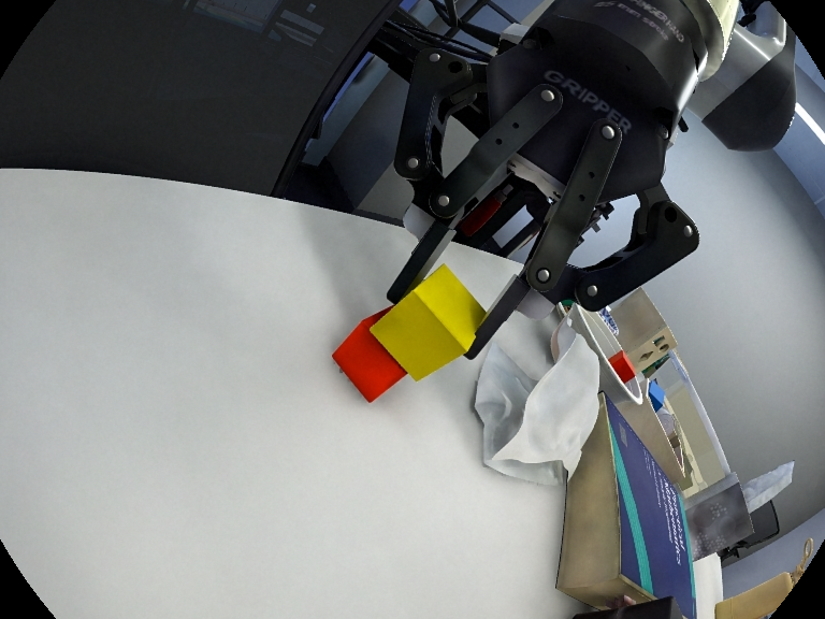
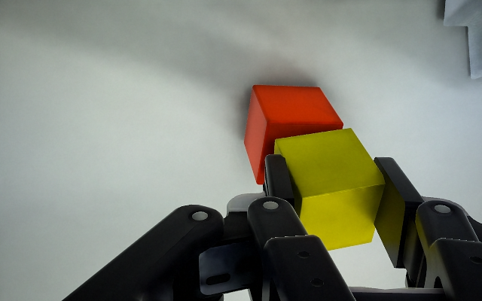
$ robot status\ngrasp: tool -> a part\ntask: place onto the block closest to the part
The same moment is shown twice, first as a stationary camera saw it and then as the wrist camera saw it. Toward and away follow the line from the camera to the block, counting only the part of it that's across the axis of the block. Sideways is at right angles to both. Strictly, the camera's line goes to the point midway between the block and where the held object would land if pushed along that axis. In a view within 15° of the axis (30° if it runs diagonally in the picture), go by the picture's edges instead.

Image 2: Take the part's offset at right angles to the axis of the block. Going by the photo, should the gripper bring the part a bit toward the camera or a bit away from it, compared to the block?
A bit toward the camera, 3.1 mm.
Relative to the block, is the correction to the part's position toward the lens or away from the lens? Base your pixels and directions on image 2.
Toward the lens
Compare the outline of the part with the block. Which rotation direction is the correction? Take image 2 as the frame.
Clockwise
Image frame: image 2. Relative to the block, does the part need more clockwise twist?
Yes.
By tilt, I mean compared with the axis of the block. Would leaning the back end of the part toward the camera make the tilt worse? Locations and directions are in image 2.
No
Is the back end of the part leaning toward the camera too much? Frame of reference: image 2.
No
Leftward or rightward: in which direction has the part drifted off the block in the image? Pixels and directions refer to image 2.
Rightward
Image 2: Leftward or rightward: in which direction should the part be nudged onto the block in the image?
Leftward
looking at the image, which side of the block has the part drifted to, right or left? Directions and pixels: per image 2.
right
